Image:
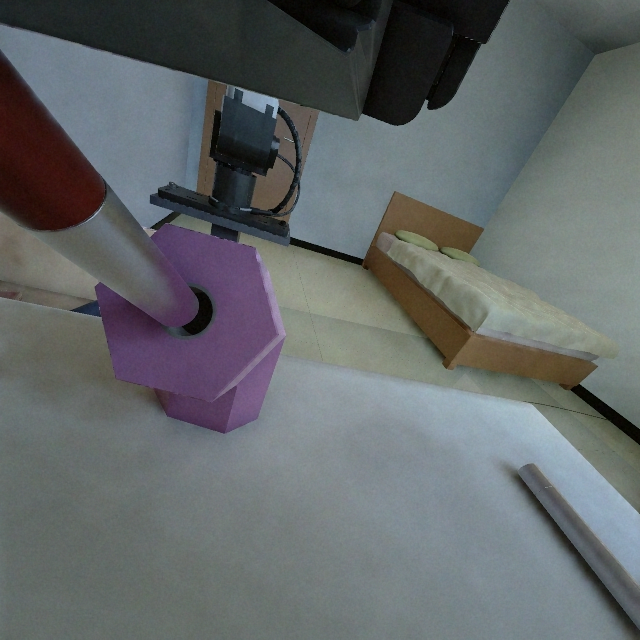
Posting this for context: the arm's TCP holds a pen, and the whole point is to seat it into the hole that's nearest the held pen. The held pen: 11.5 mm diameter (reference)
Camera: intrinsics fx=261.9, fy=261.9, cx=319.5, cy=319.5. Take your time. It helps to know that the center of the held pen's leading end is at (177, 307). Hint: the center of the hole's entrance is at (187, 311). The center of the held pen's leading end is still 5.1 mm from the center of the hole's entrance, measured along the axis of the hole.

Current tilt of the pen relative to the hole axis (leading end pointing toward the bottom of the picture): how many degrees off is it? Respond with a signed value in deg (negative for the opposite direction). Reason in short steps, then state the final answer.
Leading end at (177, 307)
30 mm back along its center line: (110, 245)
If it were straight, that would be at (89, 287)
The difference has a component of 46.5 px toward the top of the picture
At about 5.99 px/mm, that's 46.5 / 5.99 = 7.8 mm
Its back end leans asin(7.8 / 30) = 15° that way, so its leading end points toward the bottom of the picture
So: 15
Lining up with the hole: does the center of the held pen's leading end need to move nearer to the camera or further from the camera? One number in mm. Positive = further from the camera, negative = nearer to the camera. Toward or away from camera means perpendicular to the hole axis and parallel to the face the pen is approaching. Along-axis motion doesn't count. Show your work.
Leading end at (177, 307), hole at (187, 311)
Gap along the axis ≈ 5.1 mm
Pushed straight in, it lands at (186, 309)
Its miss has a component of 1.3 px further from the camera
Scale that way ≈ 3.44 px/mm
Offset = 1.3 / 3.44 = 0.4 mm
So: -0.4
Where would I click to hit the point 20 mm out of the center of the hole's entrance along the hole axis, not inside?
(146, 301)
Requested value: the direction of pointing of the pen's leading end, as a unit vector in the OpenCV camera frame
[-0.13, 0.31, 0.94]
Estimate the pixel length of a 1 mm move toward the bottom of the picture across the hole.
3.4
